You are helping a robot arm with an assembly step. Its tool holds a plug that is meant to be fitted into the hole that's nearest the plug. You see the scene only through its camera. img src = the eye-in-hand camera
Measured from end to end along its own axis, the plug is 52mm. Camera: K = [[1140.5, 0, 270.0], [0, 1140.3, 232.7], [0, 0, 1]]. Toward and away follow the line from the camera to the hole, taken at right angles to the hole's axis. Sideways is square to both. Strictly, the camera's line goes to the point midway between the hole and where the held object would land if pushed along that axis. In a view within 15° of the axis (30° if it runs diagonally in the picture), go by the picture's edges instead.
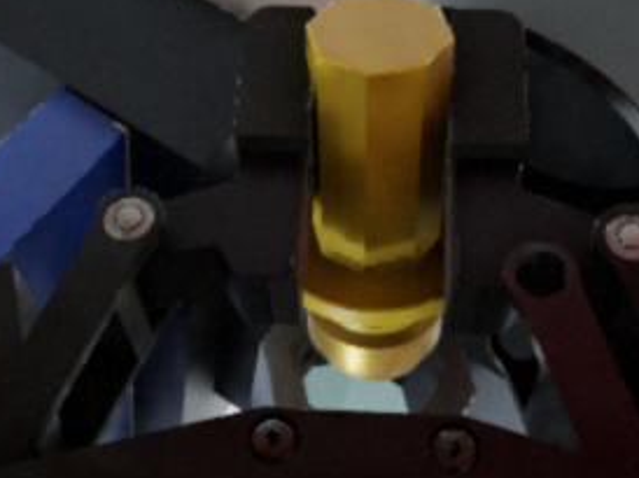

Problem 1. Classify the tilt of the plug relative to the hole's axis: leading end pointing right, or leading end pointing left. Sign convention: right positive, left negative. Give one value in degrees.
12
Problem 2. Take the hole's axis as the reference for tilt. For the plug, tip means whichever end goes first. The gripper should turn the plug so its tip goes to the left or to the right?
So the tip goes to the left.
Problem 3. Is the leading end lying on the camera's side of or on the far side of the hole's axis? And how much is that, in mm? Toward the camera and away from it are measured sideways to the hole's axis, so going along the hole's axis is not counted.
2 mm to the far side
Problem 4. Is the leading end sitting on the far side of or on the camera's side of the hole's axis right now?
Far side
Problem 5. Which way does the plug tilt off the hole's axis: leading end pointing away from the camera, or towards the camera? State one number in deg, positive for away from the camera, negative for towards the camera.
-9
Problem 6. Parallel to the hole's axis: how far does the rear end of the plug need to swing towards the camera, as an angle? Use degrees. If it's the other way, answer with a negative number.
9
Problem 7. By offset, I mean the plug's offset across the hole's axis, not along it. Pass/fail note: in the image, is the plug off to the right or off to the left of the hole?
Off to the left
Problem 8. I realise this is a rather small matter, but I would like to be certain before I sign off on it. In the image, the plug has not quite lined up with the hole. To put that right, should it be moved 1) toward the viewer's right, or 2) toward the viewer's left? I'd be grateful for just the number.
1
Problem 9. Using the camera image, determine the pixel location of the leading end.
[373, 340]
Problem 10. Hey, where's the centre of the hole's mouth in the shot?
[369, 365]
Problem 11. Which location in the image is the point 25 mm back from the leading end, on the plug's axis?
[375, 210]
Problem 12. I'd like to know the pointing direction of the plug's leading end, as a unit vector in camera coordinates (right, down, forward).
[0.05, 0.71, 0.70]
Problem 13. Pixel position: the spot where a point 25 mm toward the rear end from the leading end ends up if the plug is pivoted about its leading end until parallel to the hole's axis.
[408, 246]
